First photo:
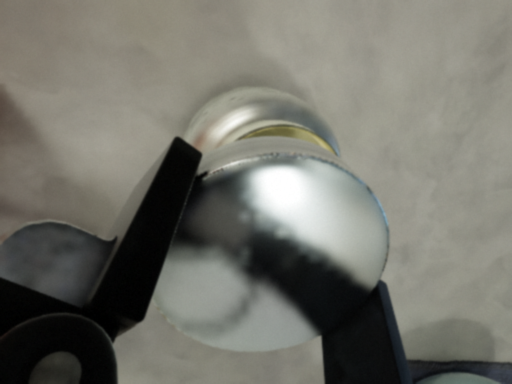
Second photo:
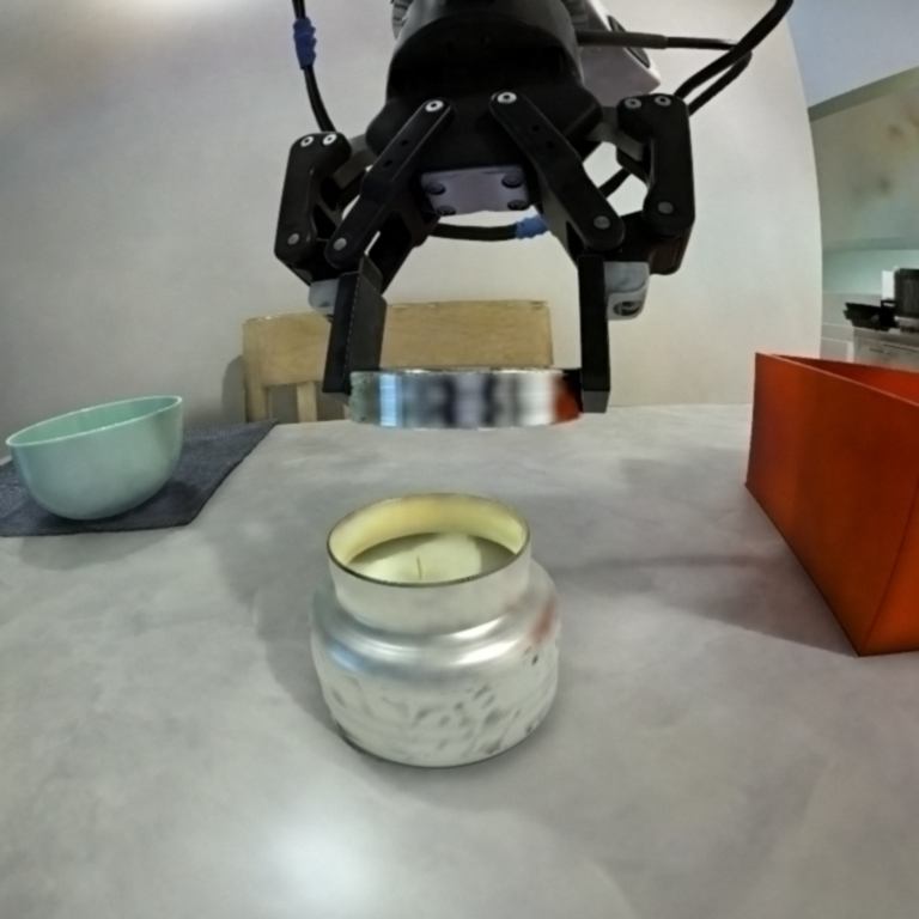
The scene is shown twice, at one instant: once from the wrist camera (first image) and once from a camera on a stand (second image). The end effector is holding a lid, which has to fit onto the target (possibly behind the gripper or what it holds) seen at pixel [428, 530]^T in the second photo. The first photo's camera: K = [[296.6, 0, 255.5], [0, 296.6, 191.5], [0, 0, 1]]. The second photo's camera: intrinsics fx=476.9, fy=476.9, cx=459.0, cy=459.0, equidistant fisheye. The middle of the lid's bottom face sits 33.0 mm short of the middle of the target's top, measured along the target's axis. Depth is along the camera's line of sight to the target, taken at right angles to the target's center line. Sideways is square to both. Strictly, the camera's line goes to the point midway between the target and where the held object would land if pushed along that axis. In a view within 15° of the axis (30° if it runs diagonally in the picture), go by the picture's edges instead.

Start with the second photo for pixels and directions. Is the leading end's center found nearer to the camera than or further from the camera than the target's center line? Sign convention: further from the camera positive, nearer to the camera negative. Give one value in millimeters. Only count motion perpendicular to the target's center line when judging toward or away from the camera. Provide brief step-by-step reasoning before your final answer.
The second photo: leading end at (466, 413), target at (428, 530)
The first photo: leading end at (264, 241), target at (277, 198)
Let g be the gap along the axis, d the offset away from the second photo's camera, and s the offset to the right in the second photo
s ≈ 12.3 mm
In the second photo it looks 31.2 mm out along the axis: 0.9 g + 0.44 d - 0.02 s = 31.2
In the first photo it looks -10.3 mm across the axis (right is positive): -0.82 d - 0.57 s = -10.3
Solving: g = 33.0 mm, d = 4.0 mm
Answer: 4.0
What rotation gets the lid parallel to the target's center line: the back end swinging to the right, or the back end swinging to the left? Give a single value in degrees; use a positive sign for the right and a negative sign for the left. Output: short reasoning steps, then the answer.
Leading end at (466, 413)
10 mm back along its center line: (465, 377)
If it were straight, that would be at (464, 377)
The difference has a component of 0.9 px to the right
At about 3.68 px/mm, that's 0.9 / 3.68 = 0.2 mm
Its back end leans asin(0.2 / 10) = 1° that way, so its leading end points to the left
Answer: -1
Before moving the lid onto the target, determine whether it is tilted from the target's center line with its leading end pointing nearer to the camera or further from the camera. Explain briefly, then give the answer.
If it were straight, the lid would be seen about 78° from end-on
It's seen about 83° from end-on
Its back end leans 83 - 78 = 5° further from the camera, so its leading end points nearer to the camera
Answer: nearer
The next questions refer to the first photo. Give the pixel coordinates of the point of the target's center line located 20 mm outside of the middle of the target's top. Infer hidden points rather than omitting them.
(293, 220)
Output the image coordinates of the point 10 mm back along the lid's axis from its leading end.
(270, 264)
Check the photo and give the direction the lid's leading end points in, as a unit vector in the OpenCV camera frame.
[-0.14, -0.44, 0.89]
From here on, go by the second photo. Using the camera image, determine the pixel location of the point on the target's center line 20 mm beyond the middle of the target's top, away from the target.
(423, 465)
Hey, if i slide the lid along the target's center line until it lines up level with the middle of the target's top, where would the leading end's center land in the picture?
(469, 522)
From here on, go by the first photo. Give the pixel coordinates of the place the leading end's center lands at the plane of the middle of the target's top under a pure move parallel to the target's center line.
(246, 198)
